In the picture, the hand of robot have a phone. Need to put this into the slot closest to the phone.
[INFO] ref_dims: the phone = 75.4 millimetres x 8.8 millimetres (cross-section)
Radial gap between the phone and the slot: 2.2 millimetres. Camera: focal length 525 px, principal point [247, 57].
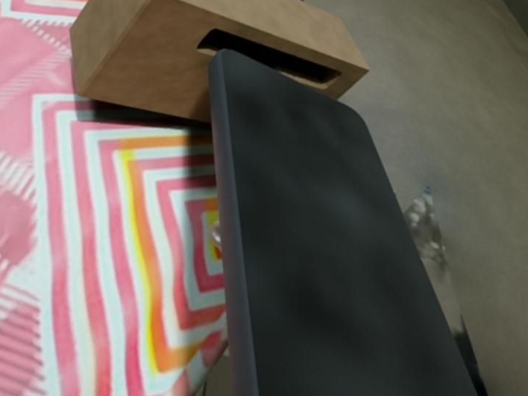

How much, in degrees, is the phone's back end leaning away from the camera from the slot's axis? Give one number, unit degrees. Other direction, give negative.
-16

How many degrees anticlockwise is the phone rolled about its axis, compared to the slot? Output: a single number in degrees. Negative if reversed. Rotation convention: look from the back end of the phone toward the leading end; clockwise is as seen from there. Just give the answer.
2

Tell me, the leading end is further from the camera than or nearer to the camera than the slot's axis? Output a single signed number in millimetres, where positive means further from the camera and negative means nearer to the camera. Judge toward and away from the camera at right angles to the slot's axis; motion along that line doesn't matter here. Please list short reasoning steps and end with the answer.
Leading end at [288, 84], slot at [275, 62]
Gap along the axis ≈ 15.4 mm
Pushed straight in, it lands at [276, 57]
Its miss has a component of 4.1 px nearer to the camera
Scale that way ≈ 1.4 px/mm
Offset = 4.1 / 1.4 = 2.9 mm
Final answer: -2.9

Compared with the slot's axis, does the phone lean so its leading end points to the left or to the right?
right
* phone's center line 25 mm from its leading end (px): [299, 126]
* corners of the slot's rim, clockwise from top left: [212, 27], [344, 72], [325, 90], [193, 50]
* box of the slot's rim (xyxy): [193, 27, 344, 90]
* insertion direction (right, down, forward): [-0.30, -0.72, 0.63]
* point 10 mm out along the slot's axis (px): [283, 79]
